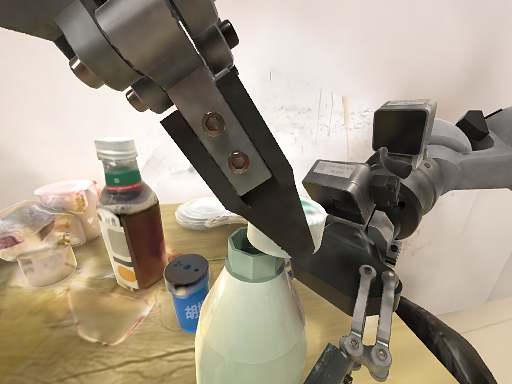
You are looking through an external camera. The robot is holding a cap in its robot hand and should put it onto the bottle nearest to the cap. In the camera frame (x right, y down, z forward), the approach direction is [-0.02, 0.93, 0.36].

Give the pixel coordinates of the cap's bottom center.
(283,237)

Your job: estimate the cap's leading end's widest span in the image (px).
74

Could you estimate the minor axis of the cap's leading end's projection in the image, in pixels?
38

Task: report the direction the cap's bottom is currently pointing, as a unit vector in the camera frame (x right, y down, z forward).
[-0.07, 0.94, 0.33]

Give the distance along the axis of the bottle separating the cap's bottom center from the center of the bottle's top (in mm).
4.0

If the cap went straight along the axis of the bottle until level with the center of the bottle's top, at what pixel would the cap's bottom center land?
(282,245)

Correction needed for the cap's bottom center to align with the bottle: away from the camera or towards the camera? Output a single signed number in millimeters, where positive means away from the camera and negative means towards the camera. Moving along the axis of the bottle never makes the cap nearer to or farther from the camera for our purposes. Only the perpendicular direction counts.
+3.5

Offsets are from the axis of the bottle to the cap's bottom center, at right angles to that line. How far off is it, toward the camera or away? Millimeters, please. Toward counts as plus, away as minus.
+3.5 mm

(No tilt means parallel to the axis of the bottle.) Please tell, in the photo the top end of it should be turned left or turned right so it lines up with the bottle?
left

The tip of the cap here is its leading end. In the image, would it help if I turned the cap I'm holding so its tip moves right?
Yes

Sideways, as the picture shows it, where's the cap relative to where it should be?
Too far right

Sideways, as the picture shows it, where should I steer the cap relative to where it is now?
Further left

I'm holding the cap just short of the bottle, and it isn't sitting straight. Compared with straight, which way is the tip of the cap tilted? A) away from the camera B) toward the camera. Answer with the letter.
B
